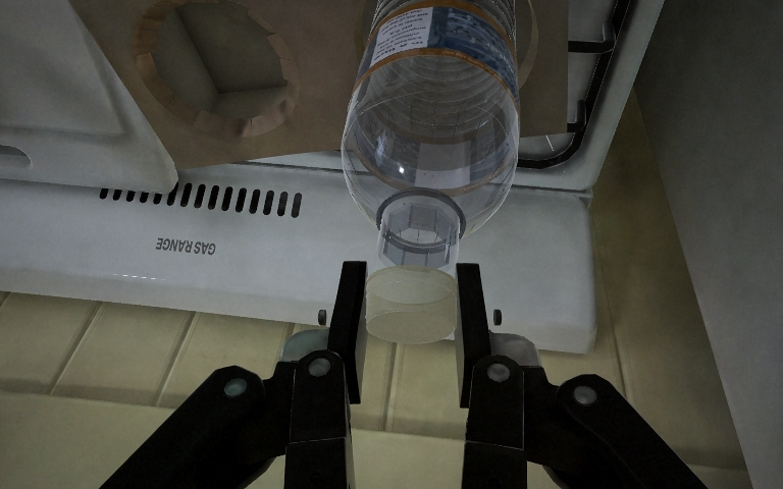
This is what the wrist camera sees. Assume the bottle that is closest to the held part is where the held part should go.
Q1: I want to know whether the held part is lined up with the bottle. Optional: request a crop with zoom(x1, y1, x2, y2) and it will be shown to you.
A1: zoom(360, 220, 510, 370)
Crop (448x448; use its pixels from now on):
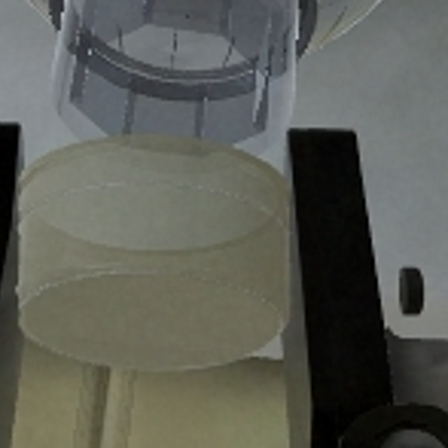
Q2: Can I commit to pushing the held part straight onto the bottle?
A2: No. Tilt the held part's rear end 5° left and 12° closer to the camera, pivoting on its leading end. Move the held part 4.4 mm closer to the camera. Then slide it straight on.
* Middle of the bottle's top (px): [172, 89]
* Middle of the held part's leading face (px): [152, 199]
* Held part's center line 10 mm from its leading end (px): [150, 293]
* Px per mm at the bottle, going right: 9.9
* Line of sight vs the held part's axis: 64°
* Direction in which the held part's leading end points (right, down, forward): [0.04, -0.87, 0.50]
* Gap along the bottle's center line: 10.8 mm
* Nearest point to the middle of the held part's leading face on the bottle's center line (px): [162, 172]
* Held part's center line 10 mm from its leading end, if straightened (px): [142, 282]
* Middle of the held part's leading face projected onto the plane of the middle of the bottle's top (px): [162, 116]
